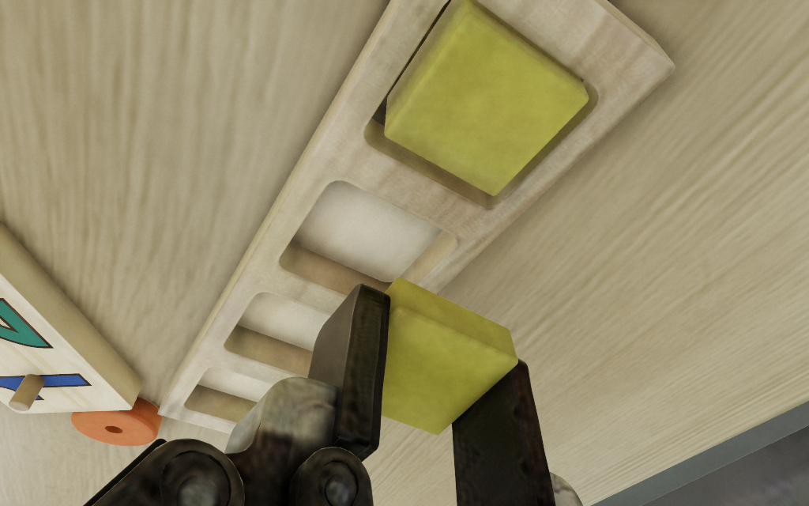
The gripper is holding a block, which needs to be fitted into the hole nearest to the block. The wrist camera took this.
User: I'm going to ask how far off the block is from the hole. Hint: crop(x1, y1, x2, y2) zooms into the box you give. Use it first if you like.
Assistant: crop(230, 16, 720, 506)
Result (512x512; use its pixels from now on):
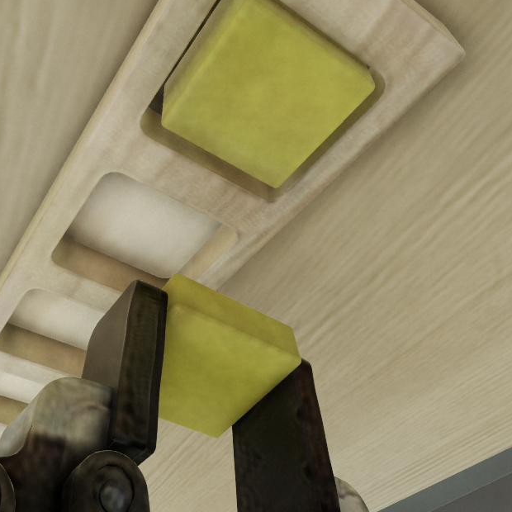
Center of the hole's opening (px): (141, 248)
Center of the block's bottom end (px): (196, 343)
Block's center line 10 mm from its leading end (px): (199, 377)
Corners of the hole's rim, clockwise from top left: (108, 166), (244, 234), (167, 311), (45, 261)
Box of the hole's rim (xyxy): [45, 166, 244, 311]
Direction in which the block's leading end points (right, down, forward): [-0.03, -0.59, 0.81]
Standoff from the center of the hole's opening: 30.5 mm
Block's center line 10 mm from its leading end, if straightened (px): (196, 382)
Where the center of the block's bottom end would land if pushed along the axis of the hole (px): (196, 248)
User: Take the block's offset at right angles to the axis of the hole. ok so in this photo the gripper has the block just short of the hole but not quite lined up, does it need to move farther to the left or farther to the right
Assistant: farther to the left
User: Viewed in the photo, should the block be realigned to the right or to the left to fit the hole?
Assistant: Left
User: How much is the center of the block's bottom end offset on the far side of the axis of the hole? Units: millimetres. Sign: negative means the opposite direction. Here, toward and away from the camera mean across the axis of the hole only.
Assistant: -1.3
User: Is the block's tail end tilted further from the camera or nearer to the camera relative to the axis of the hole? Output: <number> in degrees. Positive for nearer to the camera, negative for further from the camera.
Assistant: 9
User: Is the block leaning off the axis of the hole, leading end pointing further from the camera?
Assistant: Yes
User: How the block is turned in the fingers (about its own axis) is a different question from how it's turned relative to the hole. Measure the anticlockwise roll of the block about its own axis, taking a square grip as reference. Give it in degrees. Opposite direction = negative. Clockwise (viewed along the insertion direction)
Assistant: 0
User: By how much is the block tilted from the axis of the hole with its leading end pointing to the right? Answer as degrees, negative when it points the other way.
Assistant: -3
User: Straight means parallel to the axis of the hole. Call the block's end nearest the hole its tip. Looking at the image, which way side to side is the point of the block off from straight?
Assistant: Left
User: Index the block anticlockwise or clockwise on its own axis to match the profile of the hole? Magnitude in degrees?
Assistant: 0 degrees
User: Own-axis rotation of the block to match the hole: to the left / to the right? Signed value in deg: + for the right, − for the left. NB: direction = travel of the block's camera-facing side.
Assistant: 0
